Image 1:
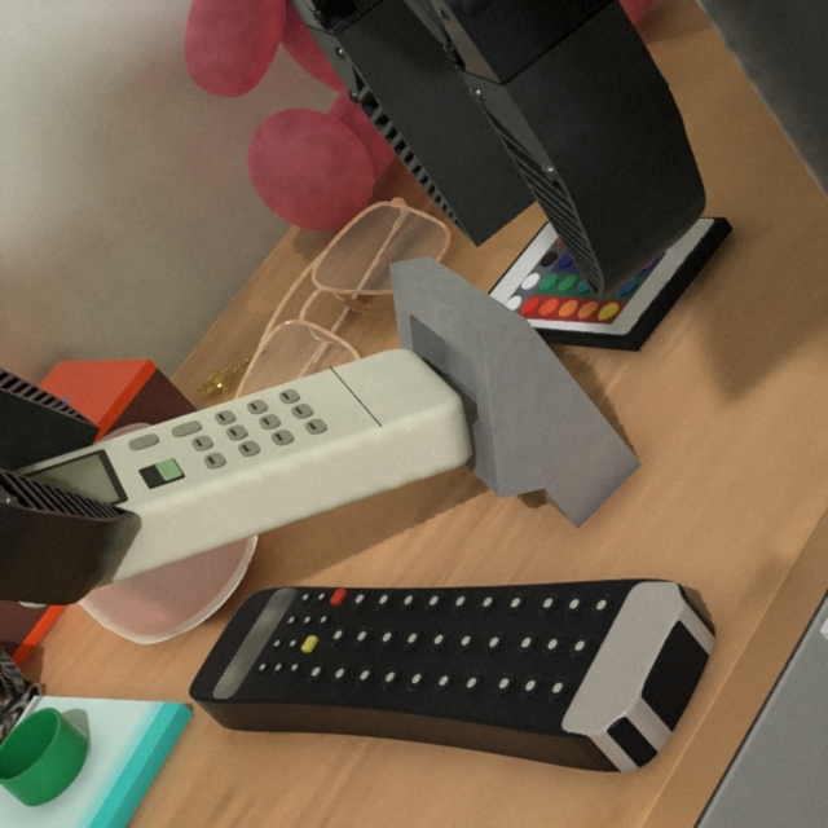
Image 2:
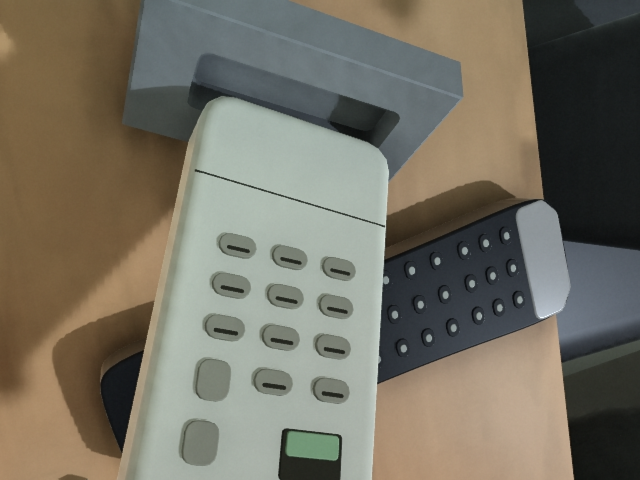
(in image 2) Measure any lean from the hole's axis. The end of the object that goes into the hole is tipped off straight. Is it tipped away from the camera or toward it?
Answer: toward
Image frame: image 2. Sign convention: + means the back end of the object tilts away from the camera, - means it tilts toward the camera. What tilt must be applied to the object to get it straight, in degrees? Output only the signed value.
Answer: -6
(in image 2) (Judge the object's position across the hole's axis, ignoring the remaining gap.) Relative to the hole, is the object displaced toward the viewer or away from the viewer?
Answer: Away from the viewer
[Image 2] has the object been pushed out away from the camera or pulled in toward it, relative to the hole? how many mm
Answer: pushed out away from the camera, 8.6 mm
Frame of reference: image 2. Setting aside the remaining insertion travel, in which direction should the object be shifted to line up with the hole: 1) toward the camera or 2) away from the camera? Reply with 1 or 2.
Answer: 1
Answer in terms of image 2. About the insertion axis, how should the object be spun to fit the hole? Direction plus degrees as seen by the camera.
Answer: CCW 3°
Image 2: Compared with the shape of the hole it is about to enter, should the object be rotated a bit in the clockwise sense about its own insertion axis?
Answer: No
